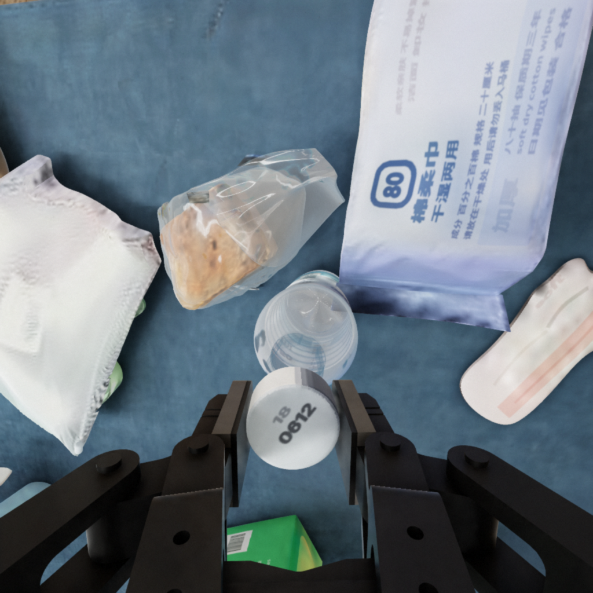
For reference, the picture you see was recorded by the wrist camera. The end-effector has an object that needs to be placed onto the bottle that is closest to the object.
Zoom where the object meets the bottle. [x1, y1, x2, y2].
[200, 300, 390, 490]
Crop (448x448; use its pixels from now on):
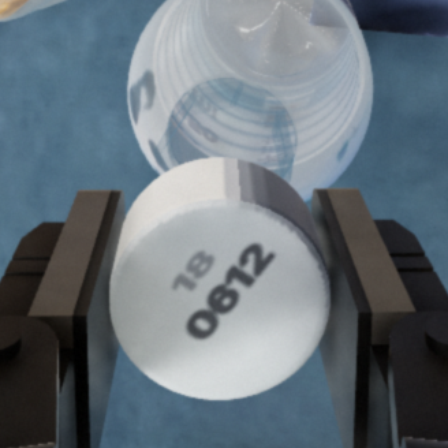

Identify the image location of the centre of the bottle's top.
[221, 167]

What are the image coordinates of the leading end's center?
[219, 246]

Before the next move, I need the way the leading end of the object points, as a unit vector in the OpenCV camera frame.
[-0.02, -0.19, 0.98]

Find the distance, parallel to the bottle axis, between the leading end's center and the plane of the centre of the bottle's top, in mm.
21.4 mm

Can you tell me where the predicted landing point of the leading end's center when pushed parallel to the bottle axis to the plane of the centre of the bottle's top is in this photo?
[236, 187]

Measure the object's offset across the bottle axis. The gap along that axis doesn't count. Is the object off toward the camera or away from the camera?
away from the camera

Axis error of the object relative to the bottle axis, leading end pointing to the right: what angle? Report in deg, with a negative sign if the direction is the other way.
-9

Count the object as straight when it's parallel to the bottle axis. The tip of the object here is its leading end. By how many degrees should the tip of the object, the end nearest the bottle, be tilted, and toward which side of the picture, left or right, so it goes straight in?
9° to the right

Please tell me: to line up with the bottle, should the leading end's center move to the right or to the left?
Left

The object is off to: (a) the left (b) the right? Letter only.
b
